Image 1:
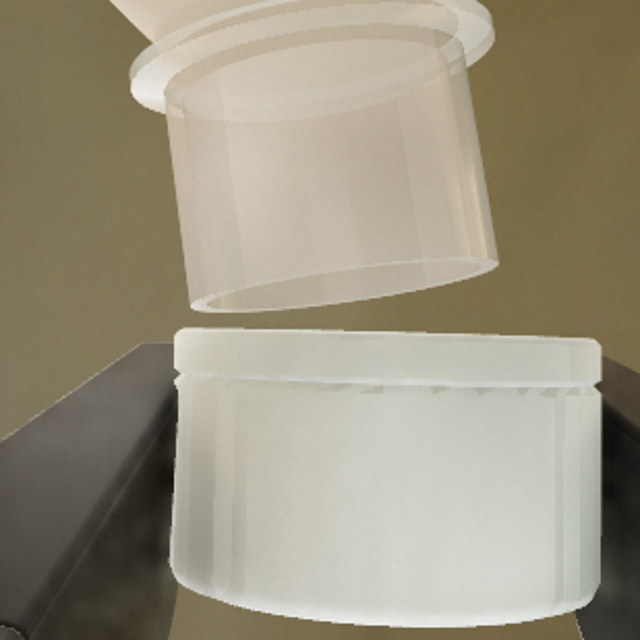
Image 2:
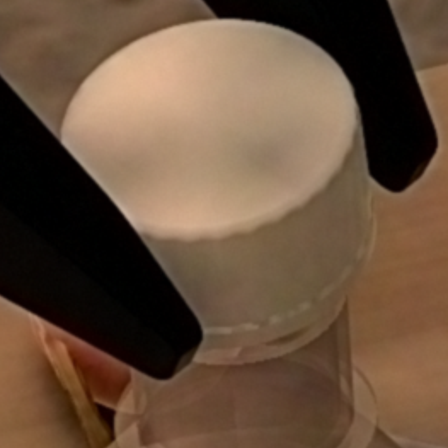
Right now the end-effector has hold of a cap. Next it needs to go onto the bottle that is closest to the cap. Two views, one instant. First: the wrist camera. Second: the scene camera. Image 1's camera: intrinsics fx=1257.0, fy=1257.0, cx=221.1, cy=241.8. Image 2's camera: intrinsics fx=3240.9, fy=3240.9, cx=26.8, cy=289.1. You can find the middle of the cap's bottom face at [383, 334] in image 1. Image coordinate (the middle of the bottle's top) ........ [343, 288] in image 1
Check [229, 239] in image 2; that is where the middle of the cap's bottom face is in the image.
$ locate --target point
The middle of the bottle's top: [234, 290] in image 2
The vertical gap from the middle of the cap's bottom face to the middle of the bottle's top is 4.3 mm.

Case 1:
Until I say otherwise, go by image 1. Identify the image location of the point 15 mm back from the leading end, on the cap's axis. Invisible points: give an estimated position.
[380, 530]
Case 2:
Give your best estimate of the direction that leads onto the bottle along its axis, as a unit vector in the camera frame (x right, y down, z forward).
[-0.12, -0.98, 0.16]
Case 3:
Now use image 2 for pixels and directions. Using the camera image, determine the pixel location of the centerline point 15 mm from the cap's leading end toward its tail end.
[211, 146]
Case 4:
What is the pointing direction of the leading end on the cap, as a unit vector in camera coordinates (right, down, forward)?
[0.18, 0.66, 0.73]
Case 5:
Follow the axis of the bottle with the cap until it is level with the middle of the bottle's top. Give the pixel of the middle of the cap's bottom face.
[232, 270]
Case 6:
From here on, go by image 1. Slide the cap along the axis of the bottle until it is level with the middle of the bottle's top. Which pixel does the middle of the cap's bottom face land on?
[375, 279]
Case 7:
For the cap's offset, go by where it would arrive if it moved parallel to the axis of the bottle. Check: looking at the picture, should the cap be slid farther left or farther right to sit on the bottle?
Farther left
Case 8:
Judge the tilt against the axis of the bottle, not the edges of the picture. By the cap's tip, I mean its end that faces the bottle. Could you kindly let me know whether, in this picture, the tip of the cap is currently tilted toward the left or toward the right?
The tip is tilted toward the right.
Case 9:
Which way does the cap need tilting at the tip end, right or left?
Left
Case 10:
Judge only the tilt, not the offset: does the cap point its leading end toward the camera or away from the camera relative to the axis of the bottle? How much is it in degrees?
toward, 4°
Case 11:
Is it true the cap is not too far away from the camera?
Yes
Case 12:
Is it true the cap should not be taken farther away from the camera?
No
